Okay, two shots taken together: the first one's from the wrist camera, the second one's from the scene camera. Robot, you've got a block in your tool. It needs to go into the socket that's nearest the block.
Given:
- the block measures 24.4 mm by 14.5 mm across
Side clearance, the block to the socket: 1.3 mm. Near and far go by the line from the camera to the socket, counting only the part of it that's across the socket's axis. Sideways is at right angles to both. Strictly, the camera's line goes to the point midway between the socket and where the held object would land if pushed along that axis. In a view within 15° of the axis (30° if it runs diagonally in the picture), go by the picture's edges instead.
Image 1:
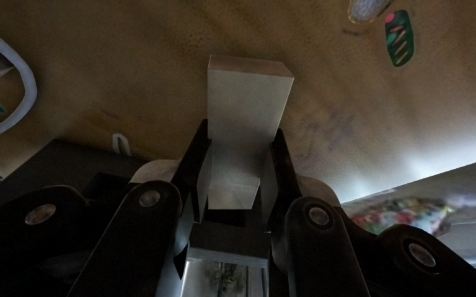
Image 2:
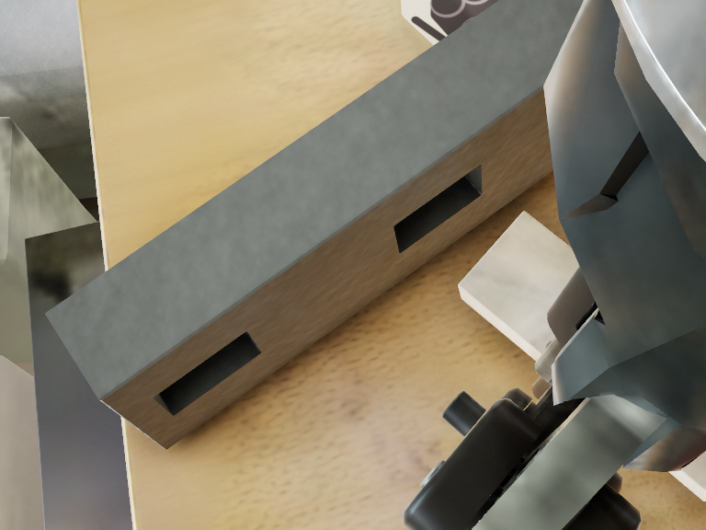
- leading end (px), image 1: [229, 198]
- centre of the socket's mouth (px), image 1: [226, 210]
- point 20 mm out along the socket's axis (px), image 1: [234, 197]
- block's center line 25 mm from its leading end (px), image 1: [233, 170]
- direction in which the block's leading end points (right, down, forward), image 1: [-0.11, 0.74, 0.66]
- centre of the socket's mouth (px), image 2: [439, 209]
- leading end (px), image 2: [491, 254]
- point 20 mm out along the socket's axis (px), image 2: [489, 267]
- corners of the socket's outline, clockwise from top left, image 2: [393, 226], [481, 163], [482, 194], [399, 253]
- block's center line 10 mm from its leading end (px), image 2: [522, 280]
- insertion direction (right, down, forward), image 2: [-0.58, -0.72, 0.38]
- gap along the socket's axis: 17.7 mm
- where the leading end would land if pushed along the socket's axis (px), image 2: [447, 204]
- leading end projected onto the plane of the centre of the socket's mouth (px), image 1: [222, 210]
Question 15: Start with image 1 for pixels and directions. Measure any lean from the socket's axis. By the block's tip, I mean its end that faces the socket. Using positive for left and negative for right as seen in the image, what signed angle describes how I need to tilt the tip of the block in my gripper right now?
12°
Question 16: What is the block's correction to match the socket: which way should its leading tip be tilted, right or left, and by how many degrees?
Left, 12 degrees
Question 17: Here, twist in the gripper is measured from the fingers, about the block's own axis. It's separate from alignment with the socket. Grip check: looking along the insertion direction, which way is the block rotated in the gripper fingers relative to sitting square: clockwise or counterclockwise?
Counterclockwise
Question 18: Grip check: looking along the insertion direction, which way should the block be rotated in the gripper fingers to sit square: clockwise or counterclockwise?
Clockwise
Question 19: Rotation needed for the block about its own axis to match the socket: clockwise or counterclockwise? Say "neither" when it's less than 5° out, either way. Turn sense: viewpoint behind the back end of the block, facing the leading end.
clockwise
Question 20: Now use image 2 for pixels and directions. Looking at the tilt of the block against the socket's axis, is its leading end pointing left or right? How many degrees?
10° left
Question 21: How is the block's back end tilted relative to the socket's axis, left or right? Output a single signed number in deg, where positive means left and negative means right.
-10
